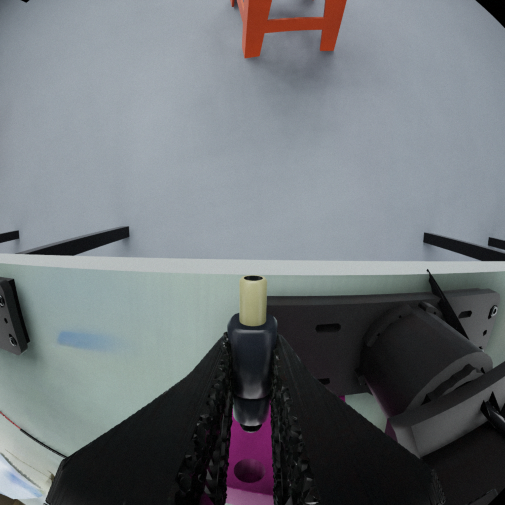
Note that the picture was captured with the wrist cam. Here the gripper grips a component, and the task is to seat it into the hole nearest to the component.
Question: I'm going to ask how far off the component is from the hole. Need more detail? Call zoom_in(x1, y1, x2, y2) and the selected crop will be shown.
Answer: zoom_in(160, 310, 350, 500)
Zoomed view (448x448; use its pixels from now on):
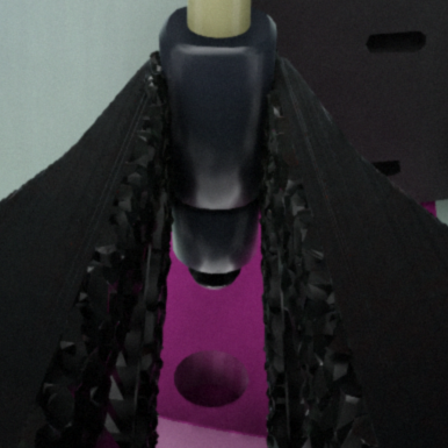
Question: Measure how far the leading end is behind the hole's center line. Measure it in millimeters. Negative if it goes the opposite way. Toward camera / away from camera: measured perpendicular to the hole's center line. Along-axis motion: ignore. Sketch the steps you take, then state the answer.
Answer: Leading end at (214, 274), hole at (211, 378)
Gap along the axis ≈ 35.0 mm
Pushed straight in, it lands at (210, 367)
Its miss has a component of 10.7 px away from the viewer
Scale that way ≈ 3.55 px/mm
Offset = 10.7 / 3.55 = 3.0 mm
Answer: 3.0
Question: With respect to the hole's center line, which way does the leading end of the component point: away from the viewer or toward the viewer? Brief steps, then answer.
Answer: If it were straight, the component would be seen about 40° from end-on
It's seen about 42° from end-on
Its rear end leans 42 - 40 = 2° away from the viewer, so its leading end points toward the viewer
Answer: toward
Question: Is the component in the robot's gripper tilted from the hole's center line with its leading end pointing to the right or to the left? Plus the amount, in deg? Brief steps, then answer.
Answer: Leading end at (214, 274)
50 mm back along its center line: (218, 40)
If it were straight, that would be at (222, 45)
The difference has a component of 4.6 px to the left
At about 7.0 px/mm, that's 4.6 / 7.0 = 0.7 mm
Its rear end leans asin(0.7 / 50) = 1° that way, so its leading end points to the right
Answer: 1° right
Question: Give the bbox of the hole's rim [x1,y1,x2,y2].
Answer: [173, 350, 248, 407]
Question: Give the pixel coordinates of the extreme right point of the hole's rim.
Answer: (248, 378)
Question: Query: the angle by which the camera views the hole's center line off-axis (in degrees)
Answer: 30
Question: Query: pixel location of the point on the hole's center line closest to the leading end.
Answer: (215, 286)
